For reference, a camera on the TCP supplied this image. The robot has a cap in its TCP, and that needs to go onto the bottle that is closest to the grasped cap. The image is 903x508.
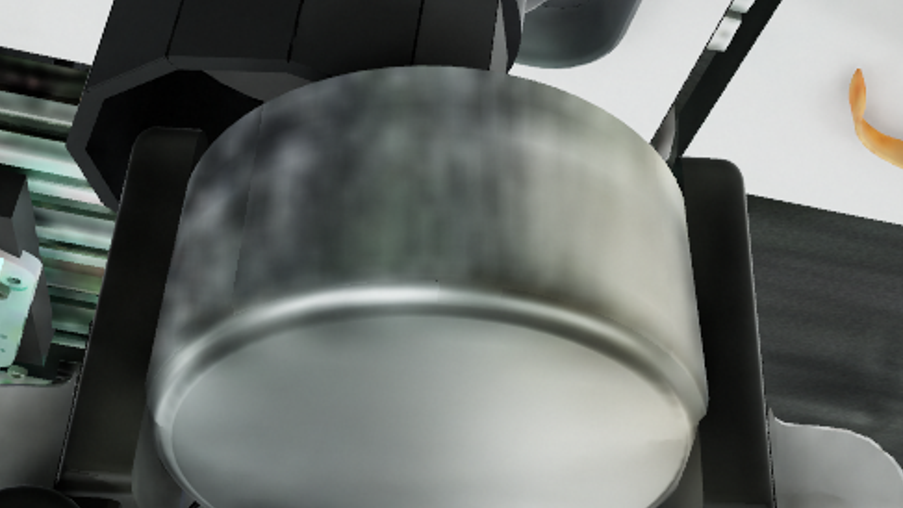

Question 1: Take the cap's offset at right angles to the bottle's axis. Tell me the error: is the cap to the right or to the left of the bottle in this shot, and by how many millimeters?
To the right, 16.8 millimeters
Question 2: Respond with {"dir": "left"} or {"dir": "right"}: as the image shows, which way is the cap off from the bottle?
{"dir": "right"}
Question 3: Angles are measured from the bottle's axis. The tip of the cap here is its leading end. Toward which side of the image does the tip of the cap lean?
Left
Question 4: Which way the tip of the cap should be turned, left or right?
It should be turned to the right.
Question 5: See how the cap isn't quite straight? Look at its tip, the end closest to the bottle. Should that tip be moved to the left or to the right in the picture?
Right
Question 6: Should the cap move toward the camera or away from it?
away
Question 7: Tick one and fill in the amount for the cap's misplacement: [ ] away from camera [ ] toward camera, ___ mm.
Toward camera, 4.8 mm
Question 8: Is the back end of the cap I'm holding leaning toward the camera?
Yes.
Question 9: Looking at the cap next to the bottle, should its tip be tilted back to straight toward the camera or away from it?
Its tip should be tilted back toward the camera.
